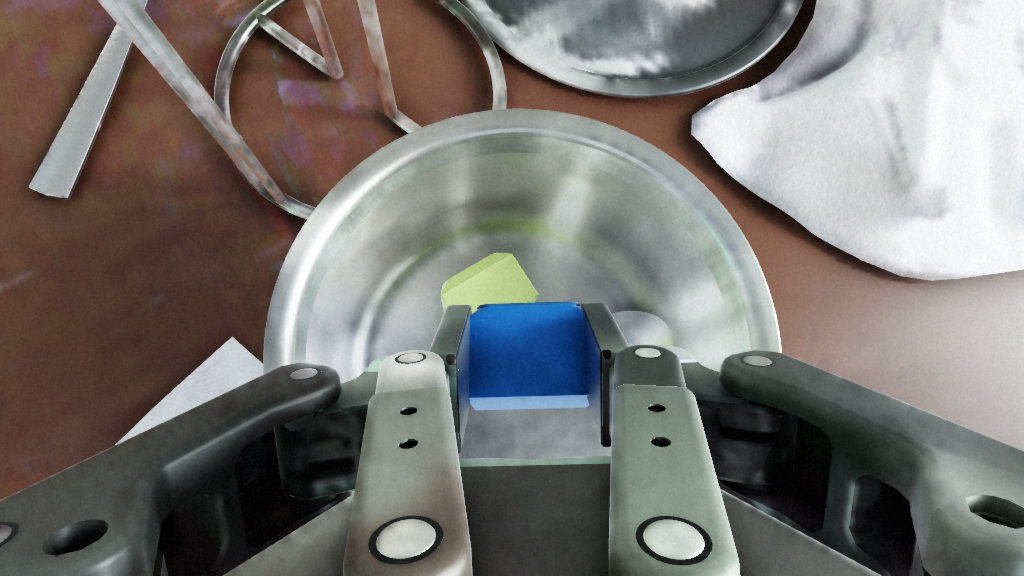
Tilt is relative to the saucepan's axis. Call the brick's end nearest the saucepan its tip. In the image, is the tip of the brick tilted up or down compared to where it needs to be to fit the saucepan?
down

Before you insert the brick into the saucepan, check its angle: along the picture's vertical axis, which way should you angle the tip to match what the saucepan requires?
Up

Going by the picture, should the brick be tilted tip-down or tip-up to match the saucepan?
tip-up

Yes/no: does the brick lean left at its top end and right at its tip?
yes

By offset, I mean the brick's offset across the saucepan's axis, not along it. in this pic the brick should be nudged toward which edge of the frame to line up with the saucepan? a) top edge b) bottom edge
a

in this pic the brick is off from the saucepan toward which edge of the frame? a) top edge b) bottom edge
b

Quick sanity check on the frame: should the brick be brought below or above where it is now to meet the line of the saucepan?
Above
